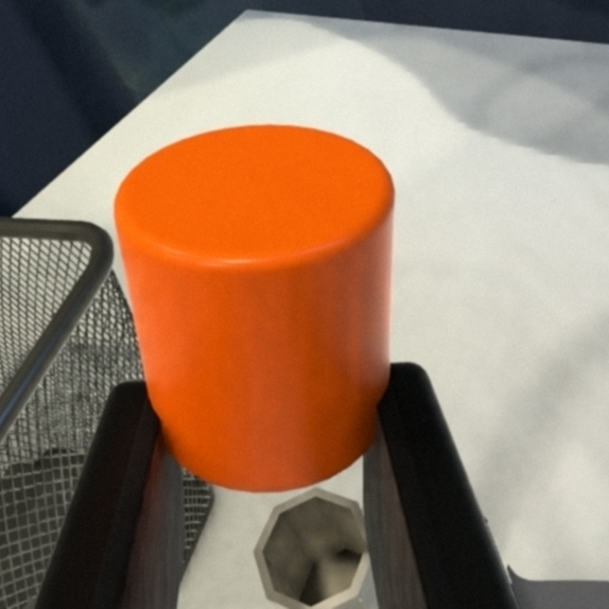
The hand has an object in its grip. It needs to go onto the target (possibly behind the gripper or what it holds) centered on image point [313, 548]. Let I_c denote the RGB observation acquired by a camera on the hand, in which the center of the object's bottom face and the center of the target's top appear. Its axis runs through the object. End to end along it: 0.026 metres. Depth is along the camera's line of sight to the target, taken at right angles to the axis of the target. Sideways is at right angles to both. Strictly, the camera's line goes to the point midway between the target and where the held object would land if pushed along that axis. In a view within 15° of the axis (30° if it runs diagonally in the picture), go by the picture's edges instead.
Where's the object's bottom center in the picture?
(271, 399)

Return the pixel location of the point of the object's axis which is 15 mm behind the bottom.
(261, 285)

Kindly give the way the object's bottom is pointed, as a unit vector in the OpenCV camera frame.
[0.05, 0.86, 0.51]

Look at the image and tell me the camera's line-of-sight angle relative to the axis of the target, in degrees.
27

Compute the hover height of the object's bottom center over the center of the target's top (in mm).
46.8

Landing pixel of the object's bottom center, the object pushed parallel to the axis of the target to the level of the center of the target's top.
(369, 573)

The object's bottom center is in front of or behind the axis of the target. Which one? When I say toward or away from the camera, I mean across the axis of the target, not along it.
in front

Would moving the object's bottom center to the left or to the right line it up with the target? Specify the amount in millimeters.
5.1 mm left

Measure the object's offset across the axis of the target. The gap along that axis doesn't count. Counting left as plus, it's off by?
-5.1 mm

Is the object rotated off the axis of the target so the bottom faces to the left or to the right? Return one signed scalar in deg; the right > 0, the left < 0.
-18

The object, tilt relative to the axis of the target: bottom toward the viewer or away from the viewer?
toward

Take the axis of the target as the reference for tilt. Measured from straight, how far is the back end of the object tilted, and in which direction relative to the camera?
3°, away from the camera
